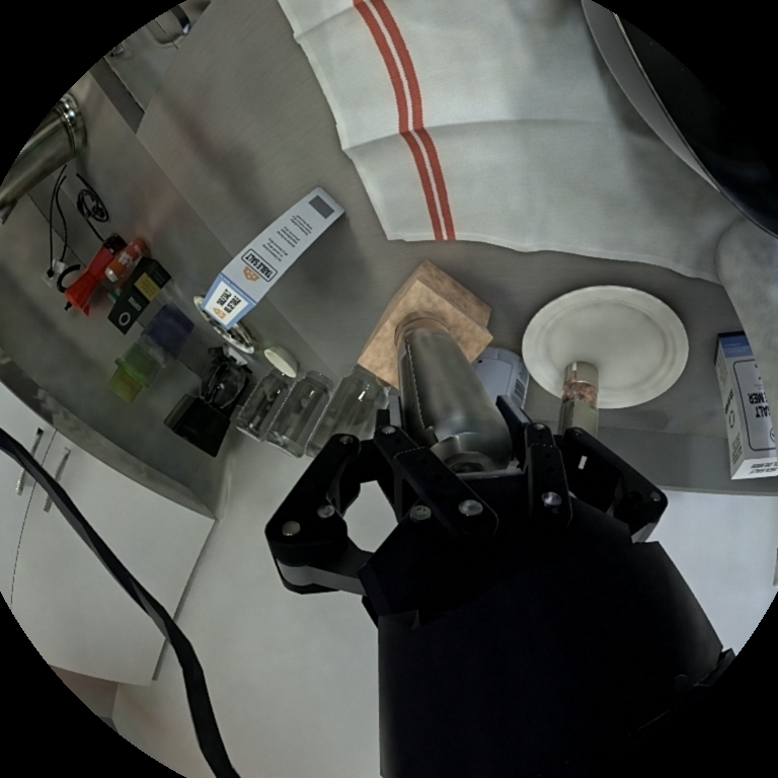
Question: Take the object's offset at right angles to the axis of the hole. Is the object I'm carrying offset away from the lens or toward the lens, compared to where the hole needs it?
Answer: It's offset toward the lens.
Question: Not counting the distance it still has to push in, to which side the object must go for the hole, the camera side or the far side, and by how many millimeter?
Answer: To the far side, 4.1 mm.
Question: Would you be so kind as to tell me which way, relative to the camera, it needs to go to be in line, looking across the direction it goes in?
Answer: Away from the camera
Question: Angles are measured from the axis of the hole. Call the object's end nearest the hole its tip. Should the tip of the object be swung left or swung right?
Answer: It should be swung right.
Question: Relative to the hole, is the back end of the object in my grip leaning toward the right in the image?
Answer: Yes
